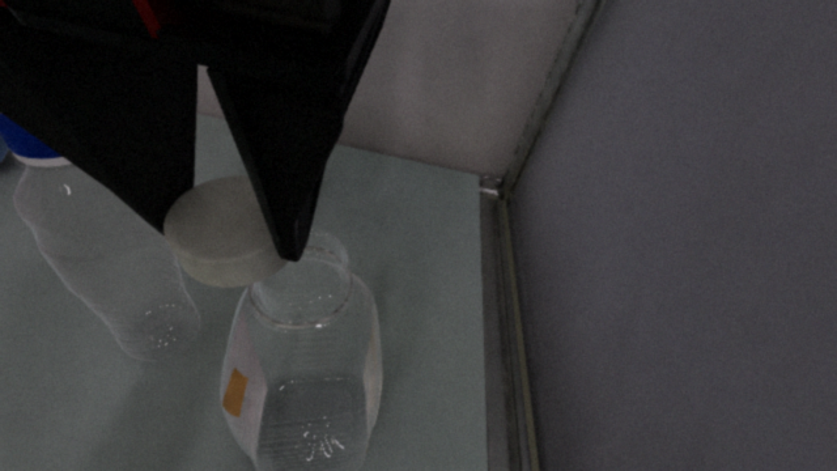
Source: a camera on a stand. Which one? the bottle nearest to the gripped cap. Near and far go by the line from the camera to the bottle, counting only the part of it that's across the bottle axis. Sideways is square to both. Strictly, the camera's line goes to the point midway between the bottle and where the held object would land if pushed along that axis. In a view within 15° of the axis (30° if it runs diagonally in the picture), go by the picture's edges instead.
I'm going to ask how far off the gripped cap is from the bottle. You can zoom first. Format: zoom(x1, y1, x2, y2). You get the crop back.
zoom(20, 70, 420, 470)
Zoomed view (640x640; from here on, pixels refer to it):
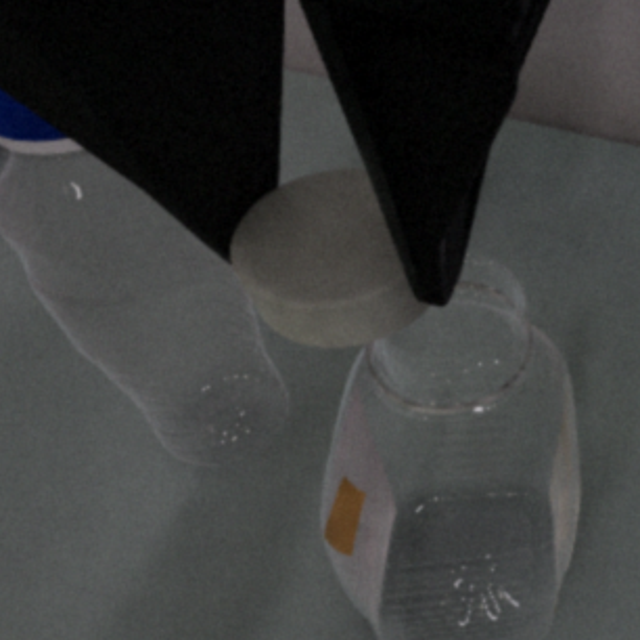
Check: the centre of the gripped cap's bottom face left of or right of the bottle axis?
left
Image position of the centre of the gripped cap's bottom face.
[355, 272]
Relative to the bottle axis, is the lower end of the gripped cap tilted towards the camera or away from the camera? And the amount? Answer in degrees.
away, 4°
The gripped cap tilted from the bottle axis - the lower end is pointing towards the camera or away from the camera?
away
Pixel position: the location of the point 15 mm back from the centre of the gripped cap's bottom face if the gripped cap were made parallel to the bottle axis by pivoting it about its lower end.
[343, 227]
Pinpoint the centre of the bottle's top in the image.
[449, 301]
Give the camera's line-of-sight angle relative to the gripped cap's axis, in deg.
41°
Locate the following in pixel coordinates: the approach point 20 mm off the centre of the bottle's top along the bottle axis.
[443, 243]
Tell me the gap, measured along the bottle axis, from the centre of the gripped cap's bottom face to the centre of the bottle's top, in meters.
0.003 m
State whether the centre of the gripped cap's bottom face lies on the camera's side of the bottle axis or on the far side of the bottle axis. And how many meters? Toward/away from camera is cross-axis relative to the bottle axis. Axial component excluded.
far side, 0.012 m
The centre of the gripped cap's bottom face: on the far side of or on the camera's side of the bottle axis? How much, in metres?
far side, 0.012 m
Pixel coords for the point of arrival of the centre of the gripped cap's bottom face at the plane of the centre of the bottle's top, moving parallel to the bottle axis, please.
[357, 280]
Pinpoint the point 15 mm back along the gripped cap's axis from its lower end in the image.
[339, 231]
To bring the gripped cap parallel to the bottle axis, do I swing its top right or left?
right
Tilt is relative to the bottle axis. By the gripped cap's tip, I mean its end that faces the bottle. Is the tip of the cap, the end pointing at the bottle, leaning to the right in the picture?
Yes
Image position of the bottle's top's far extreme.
[436, 250]
